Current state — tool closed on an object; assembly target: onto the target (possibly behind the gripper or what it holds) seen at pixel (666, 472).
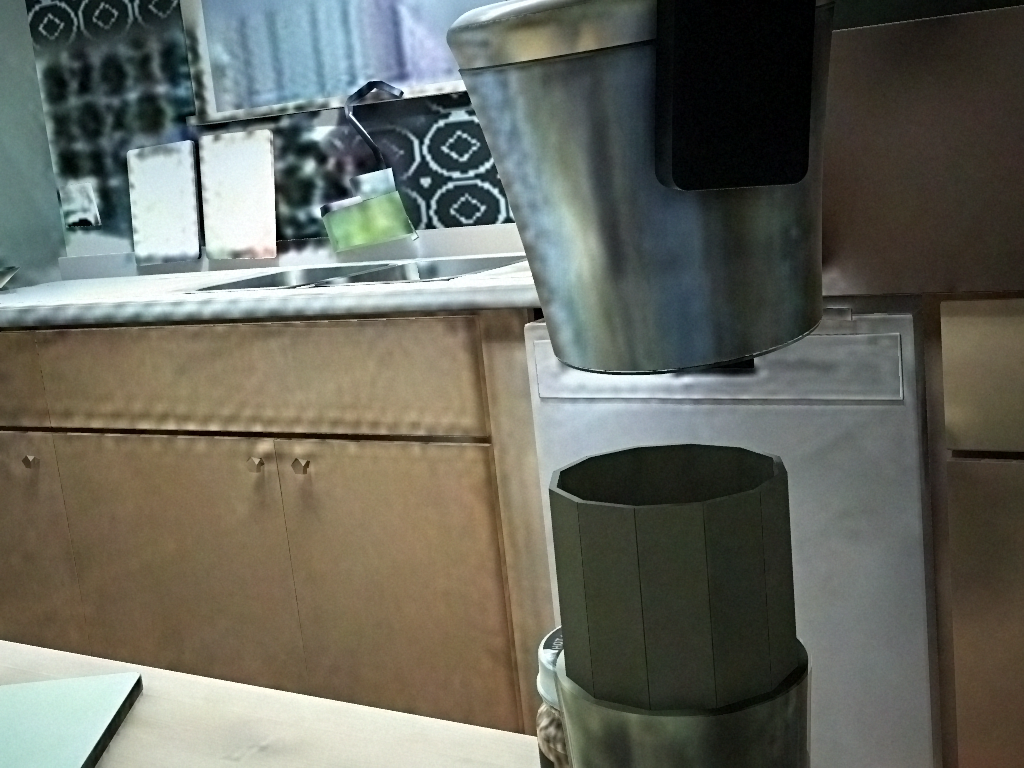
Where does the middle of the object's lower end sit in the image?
(685,332)
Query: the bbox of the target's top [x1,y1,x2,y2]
[548, 442, 786, 507]
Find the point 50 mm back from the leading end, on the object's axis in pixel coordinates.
(645,48)
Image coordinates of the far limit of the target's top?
(665,442)
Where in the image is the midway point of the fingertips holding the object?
(639,202)
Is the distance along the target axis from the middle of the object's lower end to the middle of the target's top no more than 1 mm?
No
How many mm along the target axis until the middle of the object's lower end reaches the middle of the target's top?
24 mm
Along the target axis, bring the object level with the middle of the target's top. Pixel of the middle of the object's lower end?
(694,462)
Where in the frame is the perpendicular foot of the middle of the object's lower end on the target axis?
(656,339)
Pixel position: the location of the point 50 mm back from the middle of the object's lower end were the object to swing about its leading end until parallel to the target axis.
(665,46)
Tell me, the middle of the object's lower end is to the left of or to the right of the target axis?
Right
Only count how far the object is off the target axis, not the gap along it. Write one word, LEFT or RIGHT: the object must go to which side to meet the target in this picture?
LEFT
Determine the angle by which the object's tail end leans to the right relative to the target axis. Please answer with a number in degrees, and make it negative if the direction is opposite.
-4
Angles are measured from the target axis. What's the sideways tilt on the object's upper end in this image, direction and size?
Left, 4°
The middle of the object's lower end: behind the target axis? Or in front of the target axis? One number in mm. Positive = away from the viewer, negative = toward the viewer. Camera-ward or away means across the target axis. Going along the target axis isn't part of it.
6
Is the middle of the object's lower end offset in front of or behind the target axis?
Behind
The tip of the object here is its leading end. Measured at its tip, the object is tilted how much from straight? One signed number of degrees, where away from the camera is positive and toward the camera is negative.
+6°
